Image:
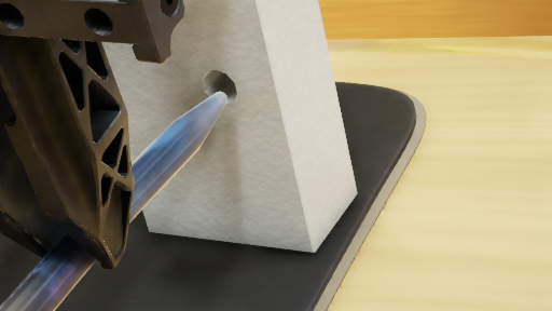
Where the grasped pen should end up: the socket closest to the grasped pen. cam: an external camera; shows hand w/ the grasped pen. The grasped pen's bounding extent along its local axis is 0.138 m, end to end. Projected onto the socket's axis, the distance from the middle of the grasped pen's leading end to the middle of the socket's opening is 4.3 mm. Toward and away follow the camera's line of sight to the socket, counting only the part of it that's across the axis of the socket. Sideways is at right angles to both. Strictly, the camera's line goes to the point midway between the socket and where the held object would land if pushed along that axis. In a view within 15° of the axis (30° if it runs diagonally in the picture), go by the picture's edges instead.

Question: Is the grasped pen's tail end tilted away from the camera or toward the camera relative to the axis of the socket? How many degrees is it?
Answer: 0°
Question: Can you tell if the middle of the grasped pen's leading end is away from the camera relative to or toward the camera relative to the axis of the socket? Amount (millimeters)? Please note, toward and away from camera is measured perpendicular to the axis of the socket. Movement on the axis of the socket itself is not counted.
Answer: toward, 2 mm
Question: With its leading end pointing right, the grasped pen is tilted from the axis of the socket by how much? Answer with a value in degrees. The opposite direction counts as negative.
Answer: 0
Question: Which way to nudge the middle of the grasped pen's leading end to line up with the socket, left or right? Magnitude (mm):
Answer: left, 2 mm
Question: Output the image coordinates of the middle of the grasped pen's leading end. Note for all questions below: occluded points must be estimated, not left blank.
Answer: (221, 97)
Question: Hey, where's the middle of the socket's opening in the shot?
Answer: (219, 87)
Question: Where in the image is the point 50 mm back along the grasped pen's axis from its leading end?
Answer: (127, 200)
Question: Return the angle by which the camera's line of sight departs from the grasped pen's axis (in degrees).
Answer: 43°
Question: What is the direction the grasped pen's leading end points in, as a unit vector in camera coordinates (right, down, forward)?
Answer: [0.43, -0.54, 0.72]
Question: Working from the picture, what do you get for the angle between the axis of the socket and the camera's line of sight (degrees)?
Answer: 43°
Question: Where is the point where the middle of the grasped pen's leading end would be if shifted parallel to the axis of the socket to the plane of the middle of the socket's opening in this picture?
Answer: (228, 89)
